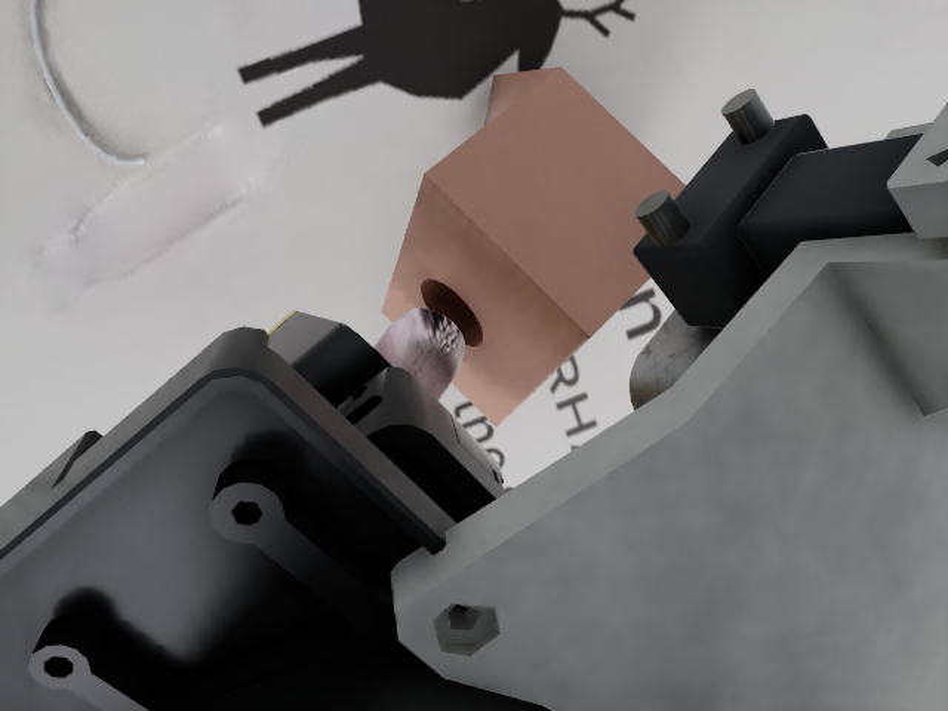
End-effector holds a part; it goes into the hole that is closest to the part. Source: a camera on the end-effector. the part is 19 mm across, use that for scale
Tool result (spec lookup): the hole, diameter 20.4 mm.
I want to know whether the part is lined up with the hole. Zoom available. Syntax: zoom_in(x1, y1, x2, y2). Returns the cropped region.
zoom_in(370, 240, 520, 390)
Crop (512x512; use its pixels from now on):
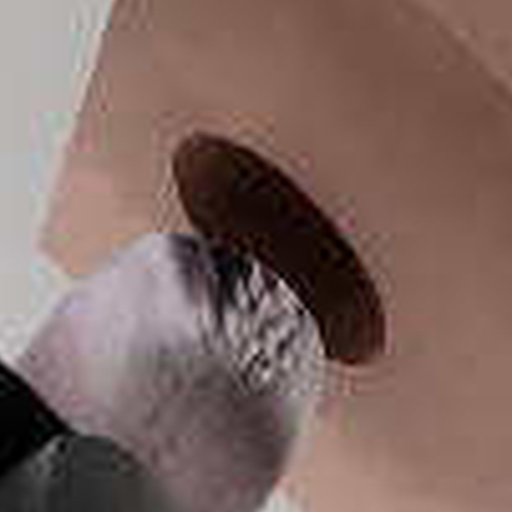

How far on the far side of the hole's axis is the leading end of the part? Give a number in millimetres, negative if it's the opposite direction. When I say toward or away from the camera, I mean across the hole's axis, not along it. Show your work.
Leading end at (233, 300), hole at (277, 251)
Gap along the axis ≈ 5.0 mm
Pushed straight in, it lands at (282, 256)
Its miss has a component of 0.8 px nearer to the camera
Scale that way ≈ 5.68 px/mm
Offset = 0.8 / 5.68 = 0.1 mm
=> -0.1

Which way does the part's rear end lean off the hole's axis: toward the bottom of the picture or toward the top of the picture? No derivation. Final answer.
Down

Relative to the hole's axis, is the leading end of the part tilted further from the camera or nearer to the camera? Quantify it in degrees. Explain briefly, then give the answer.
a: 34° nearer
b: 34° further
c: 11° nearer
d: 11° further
If it were straight, the part would be seen about 68° from end-on
It's seen about 57° from end-on
Its rear end leans 68 - 57 = 11° nearer to the camera, so its leading end points further from the camera
=> d

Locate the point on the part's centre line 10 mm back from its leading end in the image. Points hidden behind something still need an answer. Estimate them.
(162, 402)

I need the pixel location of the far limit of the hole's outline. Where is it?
(236, 289)

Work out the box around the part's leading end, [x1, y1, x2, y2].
[136, 216, 332, 379]

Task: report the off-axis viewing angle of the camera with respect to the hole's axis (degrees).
67°

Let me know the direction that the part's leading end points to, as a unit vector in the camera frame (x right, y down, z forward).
[0.46, -0.71, 0.54]

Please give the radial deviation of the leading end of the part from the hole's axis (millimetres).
0.5 mm
